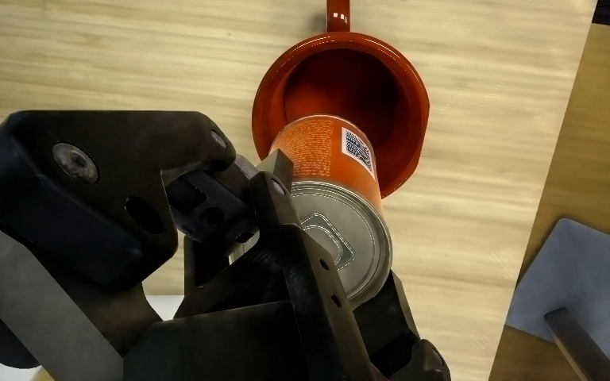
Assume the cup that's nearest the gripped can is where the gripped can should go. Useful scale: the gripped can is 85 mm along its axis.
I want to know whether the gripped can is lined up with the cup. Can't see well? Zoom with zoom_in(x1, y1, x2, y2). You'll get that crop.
zoom_in(160, 30, 500, 370)
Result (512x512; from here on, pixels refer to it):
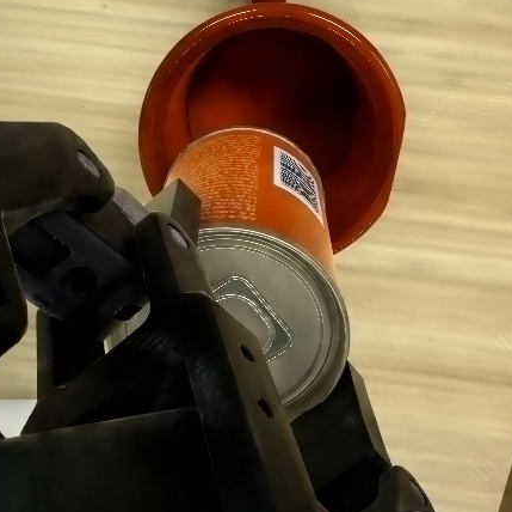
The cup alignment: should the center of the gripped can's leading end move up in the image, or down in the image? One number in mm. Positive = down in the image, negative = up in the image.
-17.0
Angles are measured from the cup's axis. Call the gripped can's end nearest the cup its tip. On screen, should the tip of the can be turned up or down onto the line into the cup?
down
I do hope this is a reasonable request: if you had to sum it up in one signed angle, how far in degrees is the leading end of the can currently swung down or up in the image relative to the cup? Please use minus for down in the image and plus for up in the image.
+4°
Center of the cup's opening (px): (271, 145)
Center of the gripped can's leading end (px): (243, 205)
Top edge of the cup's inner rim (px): (274, 16)
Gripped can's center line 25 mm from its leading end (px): (239, 234)
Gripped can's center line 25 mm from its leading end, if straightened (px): (239, 228)
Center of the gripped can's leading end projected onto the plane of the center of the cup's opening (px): (244, 193)
